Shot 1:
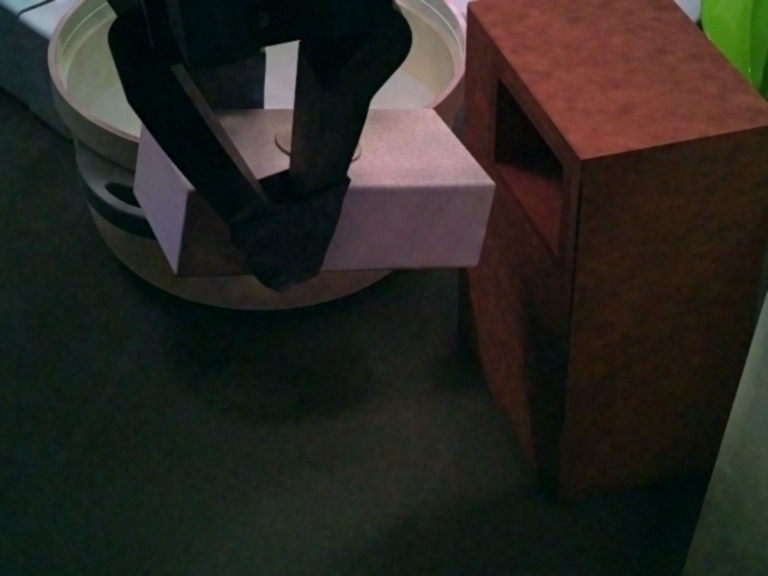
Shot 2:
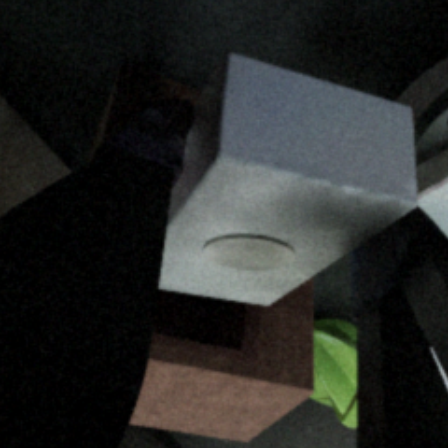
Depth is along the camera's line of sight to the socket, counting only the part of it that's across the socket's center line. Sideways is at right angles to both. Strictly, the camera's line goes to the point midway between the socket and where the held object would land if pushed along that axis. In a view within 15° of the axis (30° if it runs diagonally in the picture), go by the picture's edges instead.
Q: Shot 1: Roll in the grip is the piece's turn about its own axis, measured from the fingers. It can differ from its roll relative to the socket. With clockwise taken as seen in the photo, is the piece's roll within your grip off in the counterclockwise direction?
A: Yes
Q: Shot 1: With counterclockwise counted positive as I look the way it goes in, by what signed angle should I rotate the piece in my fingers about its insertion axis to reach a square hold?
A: -7.0°
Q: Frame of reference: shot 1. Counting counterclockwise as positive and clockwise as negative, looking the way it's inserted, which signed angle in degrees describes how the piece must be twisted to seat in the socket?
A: -3.7°
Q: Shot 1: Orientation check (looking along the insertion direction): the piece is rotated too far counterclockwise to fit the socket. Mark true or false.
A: True
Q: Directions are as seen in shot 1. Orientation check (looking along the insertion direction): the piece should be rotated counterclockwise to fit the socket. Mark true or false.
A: False
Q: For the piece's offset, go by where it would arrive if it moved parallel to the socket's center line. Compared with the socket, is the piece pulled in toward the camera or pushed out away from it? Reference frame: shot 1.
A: Pushed out
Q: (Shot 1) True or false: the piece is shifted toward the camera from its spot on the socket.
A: False
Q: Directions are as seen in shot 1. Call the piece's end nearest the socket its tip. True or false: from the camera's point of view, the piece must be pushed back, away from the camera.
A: False
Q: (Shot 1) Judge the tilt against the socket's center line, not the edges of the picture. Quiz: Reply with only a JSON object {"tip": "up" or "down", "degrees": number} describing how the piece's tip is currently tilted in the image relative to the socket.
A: {"tip": "down", "degrees": 8.6}
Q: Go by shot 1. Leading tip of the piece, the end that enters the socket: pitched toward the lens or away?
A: Away
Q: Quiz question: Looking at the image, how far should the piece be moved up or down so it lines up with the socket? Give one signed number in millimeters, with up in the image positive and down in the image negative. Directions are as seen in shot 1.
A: +2 mm
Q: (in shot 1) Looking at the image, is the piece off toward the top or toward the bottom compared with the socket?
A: It's off toward the bottom of the image.
